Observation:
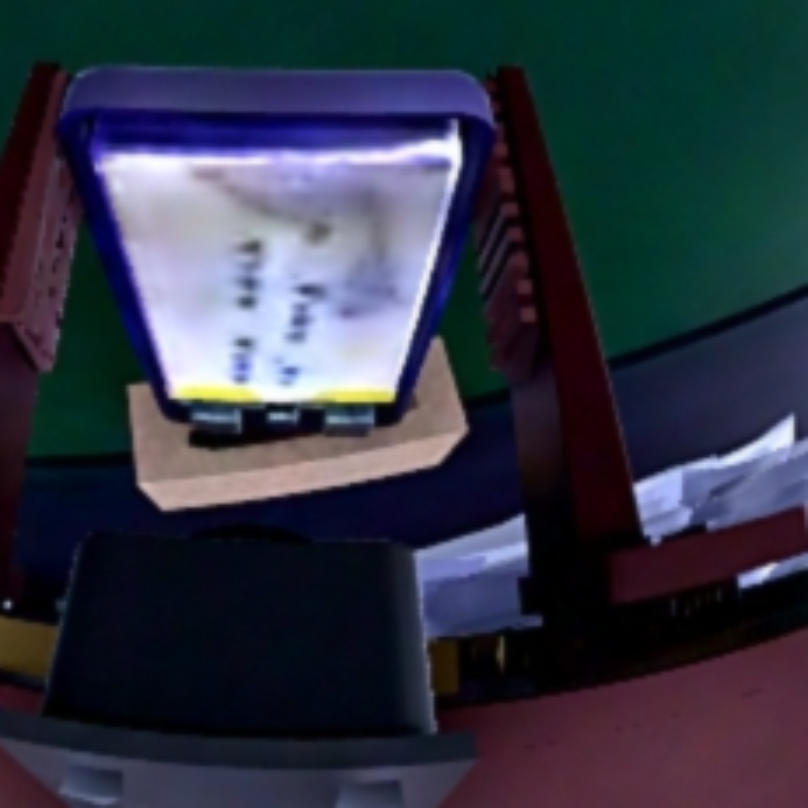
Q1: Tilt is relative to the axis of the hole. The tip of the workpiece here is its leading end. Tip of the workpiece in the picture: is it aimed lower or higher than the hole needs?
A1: lower
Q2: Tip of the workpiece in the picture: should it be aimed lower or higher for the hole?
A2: higher
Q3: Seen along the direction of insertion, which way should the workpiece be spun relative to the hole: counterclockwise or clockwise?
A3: It should be spun counterclockwise.
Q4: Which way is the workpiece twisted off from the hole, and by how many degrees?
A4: Clockwise, 11°
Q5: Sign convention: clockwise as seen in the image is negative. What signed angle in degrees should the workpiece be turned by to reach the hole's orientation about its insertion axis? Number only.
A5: 11
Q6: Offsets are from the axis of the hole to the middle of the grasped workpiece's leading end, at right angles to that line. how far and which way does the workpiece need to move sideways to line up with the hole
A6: 4.6 mm right
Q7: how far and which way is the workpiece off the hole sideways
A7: 4.6 mm left
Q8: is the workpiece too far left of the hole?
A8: yes
